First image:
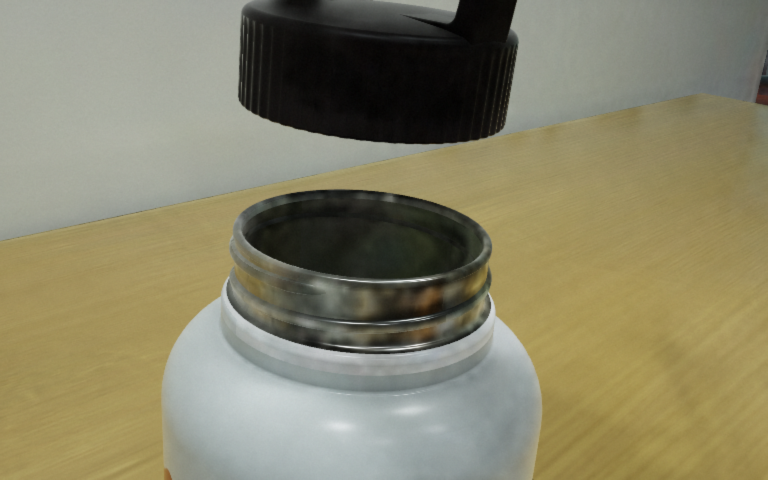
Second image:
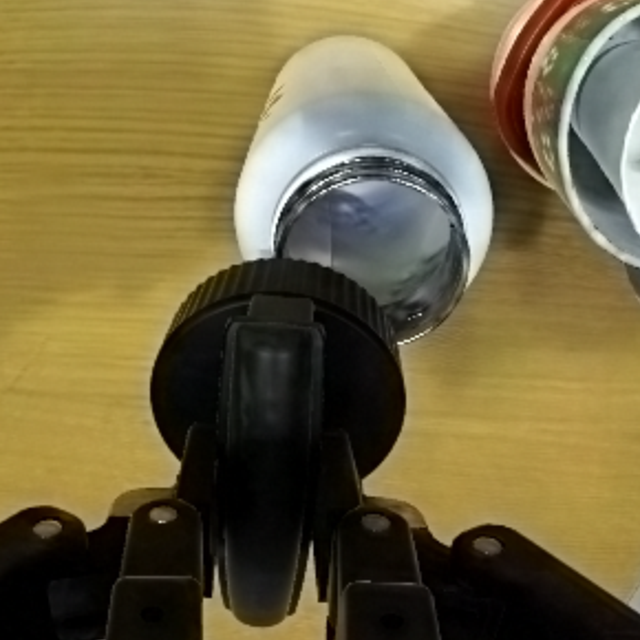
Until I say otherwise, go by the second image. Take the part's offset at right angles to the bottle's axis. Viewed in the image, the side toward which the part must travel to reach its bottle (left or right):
Right

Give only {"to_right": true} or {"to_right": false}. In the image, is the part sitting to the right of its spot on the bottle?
{"to_right": false}

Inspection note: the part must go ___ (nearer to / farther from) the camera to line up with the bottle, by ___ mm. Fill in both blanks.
Nearer to, 20.9 mm

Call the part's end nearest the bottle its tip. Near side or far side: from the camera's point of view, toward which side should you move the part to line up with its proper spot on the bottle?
Near side
